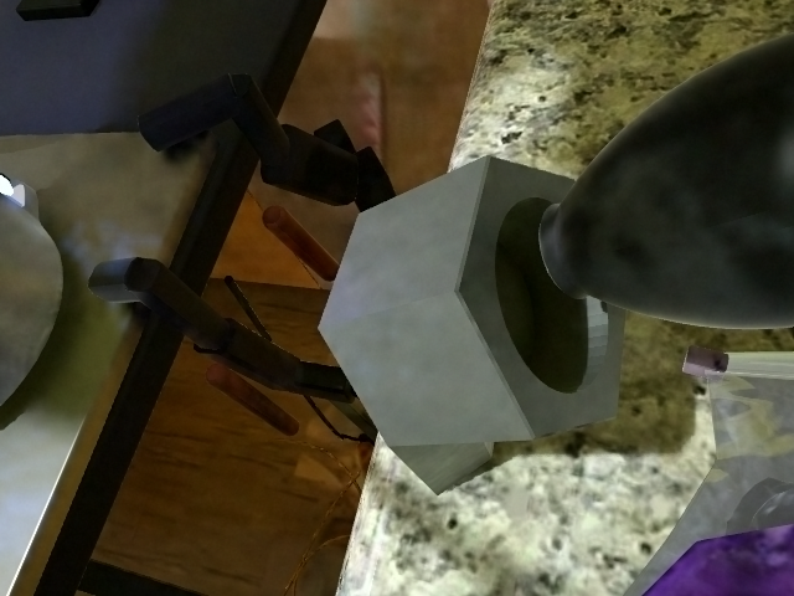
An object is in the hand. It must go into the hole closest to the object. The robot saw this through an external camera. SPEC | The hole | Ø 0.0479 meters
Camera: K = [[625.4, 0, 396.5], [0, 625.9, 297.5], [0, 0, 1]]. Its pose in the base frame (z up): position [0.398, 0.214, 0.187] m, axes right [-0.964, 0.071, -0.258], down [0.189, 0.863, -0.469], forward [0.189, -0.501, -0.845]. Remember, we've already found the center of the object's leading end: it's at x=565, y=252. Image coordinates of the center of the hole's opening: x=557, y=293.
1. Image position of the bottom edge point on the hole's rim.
x=583, y=389
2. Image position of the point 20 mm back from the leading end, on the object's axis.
x=642, y=228
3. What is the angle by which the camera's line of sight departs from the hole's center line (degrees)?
59
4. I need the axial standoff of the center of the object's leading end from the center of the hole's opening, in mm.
1.2
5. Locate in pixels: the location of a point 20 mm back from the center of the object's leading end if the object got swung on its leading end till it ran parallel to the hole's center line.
x=642, y=230
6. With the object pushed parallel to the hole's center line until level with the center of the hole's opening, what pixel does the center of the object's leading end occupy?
x=560, y=253
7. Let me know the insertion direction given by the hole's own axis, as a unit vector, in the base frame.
[0.83, -0.23, -0.51]
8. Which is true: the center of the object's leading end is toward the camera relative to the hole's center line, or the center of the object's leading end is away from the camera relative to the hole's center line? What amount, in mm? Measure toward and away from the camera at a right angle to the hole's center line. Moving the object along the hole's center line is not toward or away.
6.6 mm away
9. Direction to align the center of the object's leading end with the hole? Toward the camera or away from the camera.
toward
